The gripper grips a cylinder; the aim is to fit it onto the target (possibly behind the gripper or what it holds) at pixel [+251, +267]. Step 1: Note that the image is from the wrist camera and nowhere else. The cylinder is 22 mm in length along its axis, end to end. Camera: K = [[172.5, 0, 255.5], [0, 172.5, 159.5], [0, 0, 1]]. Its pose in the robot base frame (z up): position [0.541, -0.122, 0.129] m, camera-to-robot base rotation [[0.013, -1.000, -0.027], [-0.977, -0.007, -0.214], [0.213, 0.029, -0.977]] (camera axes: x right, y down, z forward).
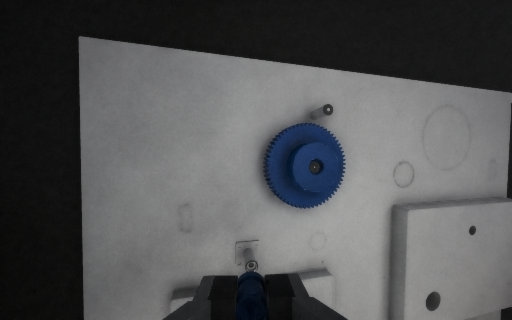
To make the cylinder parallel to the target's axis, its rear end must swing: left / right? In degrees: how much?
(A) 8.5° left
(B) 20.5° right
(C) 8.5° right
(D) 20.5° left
C

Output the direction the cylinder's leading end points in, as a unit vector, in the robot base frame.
[-0.09, -0.18, -0.98]

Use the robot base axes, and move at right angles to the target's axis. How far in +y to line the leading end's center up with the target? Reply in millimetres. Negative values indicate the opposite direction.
-5.9

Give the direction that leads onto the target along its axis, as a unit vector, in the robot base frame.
[0.00, 0.00, -1.00]

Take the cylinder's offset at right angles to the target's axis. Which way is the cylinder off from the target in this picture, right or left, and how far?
Left, 3.3 mm

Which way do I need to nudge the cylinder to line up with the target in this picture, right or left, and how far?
Right, 3.3 mm

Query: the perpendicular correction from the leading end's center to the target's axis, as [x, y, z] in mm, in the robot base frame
[-9.0, -5.9, 0.0]

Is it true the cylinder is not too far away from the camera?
Yes

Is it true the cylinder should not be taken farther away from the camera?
No

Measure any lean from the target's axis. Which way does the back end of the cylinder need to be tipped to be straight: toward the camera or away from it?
The back end needs to be tipped away from the camera.

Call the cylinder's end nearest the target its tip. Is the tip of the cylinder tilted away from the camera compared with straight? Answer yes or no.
yes
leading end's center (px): [250, 286]
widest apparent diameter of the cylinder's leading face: 32 px
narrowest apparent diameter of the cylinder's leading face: 30 px
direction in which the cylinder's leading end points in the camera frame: [-0.04, 0.06, 1.00]
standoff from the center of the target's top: 27.2 mm
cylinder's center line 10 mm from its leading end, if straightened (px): [255, 304]
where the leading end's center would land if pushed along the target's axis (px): [242, 254]
